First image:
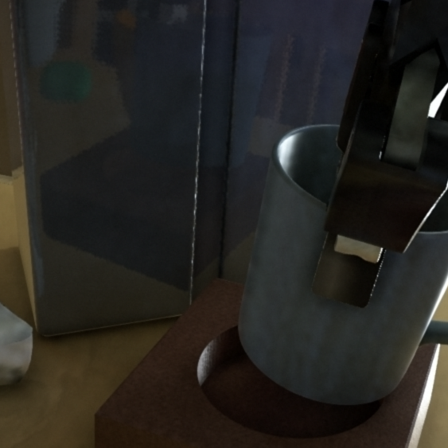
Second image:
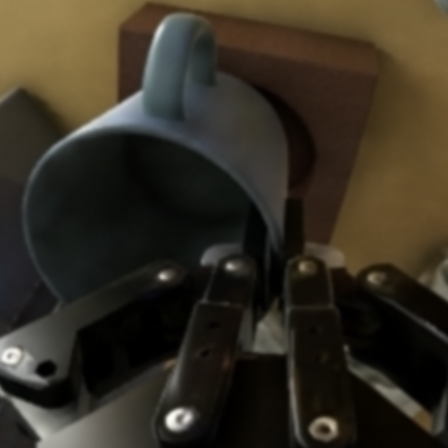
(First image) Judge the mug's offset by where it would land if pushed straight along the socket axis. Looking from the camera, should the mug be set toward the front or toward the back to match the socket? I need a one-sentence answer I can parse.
It should be set toward the front.
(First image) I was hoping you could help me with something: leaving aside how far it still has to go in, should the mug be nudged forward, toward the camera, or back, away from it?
forward
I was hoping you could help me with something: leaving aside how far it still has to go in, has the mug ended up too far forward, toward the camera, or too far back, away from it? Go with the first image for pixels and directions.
back
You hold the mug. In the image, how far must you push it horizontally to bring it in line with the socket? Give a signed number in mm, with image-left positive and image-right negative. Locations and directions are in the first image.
+12 mm
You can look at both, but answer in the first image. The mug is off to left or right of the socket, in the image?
Right
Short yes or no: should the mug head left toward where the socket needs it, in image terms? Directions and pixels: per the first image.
Yes
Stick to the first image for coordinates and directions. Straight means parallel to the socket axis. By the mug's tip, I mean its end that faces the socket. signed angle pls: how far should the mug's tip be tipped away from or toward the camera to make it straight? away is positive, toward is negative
-3°
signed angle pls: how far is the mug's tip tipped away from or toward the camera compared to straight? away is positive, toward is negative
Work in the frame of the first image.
+3°
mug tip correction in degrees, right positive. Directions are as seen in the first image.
10
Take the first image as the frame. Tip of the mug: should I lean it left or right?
Right.
